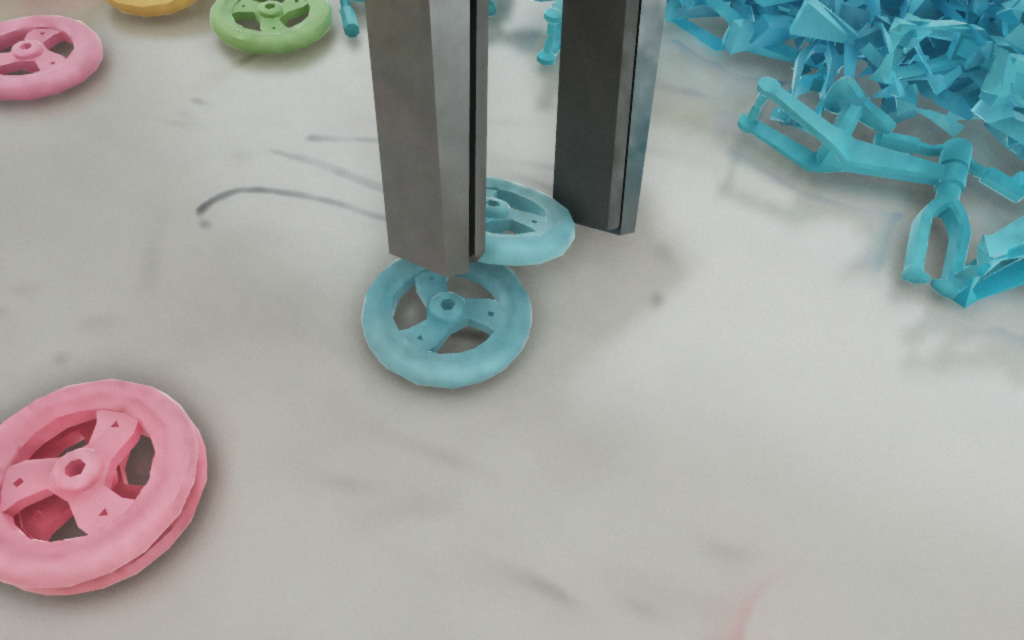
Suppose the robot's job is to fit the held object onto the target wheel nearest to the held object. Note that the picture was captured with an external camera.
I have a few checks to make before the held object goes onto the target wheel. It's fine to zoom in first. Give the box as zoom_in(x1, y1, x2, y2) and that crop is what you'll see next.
zoom_in(310, 70, 700, 460)
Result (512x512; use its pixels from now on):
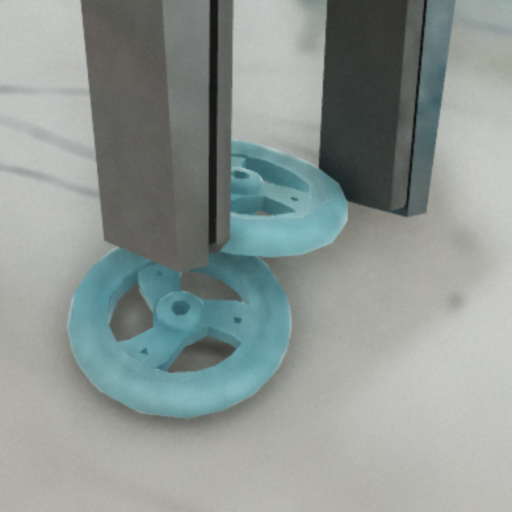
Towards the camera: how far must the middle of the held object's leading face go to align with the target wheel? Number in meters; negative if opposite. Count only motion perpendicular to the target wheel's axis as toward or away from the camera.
+0.0115
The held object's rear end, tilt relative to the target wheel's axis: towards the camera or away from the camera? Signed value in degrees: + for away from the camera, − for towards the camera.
+21
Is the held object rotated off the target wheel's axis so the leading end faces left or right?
left
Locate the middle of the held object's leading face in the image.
(234, 208)
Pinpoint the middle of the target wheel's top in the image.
(179, 307)
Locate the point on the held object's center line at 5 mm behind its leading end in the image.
(240, 175)
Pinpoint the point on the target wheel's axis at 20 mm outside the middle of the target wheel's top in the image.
(177, 204)
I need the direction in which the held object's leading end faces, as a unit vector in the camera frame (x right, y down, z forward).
[-0.18, 0.83, 0.53]
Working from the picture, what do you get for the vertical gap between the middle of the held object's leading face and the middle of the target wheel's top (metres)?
0.0075 m
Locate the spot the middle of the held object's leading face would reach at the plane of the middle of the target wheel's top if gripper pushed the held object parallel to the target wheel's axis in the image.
(232, 244)
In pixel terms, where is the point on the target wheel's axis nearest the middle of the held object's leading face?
(178, 272)
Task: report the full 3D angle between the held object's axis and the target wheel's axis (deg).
22°
